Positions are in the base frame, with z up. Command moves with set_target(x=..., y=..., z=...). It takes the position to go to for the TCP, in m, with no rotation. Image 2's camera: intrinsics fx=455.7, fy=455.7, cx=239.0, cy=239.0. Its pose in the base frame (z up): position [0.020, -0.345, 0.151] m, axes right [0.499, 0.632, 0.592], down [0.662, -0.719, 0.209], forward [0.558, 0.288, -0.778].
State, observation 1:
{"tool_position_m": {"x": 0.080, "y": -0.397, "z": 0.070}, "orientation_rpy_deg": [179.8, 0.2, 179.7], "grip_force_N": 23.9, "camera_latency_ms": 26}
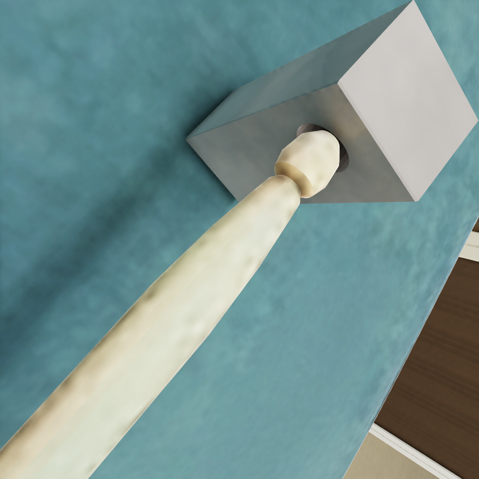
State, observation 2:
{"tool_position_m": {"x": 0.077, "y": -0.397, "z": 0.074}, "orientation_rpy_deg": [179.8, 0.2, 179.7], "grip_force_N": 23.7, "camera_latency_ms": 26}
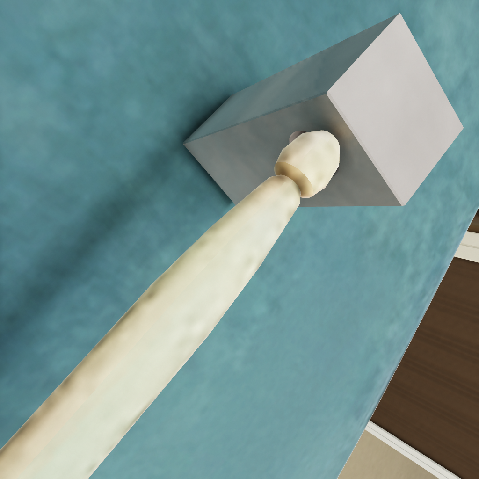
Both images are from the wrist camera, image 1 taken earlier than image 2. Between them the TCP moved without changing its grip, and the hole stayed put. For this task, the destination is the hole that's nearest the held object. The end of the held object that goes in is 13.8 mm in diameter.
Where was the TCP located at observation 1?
{"x": 0.080, "y": -0.397, "z": 0.070}
